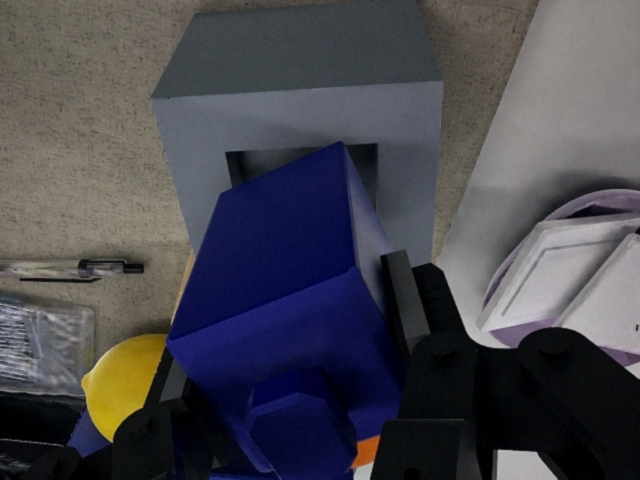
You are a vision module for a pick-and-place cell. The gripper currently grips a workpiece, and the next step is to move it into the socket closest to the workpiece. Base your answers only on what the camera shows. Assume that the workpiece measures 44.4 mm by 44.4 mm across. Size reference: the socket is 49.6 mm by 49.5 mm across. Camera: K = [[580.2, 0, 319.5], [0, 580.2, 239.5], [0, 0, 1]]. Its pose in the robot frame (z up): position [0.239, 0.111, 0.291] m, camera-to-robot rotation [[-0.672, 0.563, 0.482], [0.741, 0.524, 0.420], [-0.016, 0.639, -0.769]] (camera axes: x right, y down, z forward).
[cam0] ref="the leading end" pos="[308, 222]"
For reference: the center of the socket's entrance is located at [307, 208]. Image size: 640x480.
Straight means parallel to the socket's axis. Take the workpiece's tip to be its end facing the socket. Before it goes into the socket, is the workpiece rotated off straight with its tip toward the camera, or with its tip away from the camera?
It's rotated with its tip away from the camera.
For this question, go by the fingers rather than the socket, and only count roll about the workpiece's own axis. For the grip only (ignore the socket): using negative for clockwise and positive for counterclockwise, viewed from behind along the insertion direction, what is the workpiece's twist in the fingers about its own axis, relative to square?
7°
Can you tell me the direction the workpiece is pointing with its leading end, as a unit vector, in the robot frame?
[0.16, 0.12, -0.98]
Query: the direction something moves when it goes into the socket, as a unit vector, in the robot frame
[0.00, 0.00, -1.00]
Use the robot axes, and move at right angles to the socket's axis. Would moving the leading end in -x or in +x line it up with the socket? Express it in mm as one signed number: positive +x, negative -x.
0.5
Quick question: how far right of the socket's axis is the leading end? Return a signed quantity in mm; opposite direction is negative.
0.6
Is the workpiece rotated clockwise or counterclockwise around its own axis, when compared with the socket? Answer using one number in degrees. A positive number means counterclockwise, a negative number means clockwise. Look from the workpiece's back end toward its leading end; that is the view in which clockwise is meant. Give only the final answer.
21
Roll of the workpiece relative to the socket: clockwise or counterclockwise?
counterclockwise
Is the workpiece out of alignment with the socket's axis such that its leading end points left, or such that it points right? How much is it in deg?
0°
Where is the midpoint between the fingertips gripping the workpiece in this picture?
[308, 316]
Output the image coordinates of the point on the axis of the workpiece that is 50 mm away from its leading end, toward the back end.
[305, 309]
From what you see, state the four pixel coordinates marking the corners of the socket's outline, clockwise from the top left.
[224, 150], [378, 142], [379, 258], [247, 264]
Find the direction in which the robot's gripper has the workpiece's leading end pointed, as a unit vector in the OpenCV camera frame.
[0.00, -0.47, 0.88]
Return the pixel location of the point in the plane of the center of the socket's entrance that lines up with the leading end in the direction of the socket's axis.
[309, 208]
